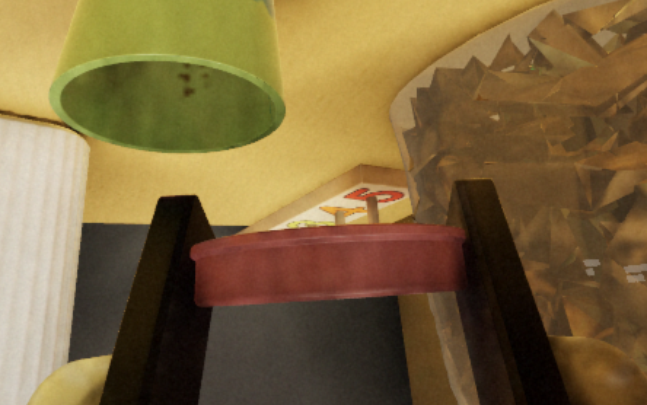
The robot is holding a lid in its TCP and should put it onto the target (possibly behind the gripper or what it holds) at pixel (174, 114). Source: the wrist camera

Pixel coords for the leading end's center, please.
(328, 242)
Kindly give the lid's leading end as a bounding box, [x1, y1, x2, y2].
[191, 222, 464, 255]
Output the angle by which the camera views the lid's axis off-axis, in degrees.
85°
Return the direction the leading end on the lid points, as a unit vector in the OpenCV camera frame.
[-0.06, -0.93, 0.37]
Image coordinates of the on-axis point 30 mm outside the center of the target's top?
(160, 270)
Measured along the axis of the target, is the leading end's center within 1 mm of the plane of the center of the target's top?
No
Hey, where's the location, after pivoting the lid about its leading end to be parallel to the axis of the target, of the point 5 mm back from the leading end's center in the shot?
(330, 271)
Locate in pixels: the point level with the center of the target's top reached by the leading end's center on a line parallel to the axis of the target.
(320, 112)
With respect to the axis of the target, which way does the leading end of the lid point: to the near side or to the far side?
Near side
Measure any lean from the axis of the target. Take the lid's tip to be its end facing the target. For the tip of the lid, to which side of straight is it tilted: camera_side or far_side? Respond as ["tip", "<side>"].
["tip", "camera_side"]
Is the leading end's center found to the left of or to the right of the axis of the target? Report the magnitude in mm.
Right, 29.6 mm
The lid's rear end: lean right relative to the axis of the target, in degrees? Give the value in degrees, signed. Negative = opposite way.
1
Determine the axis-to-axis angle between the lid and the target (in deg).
5°
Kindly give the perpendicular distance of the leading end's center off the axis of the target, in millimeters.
29.6 mm
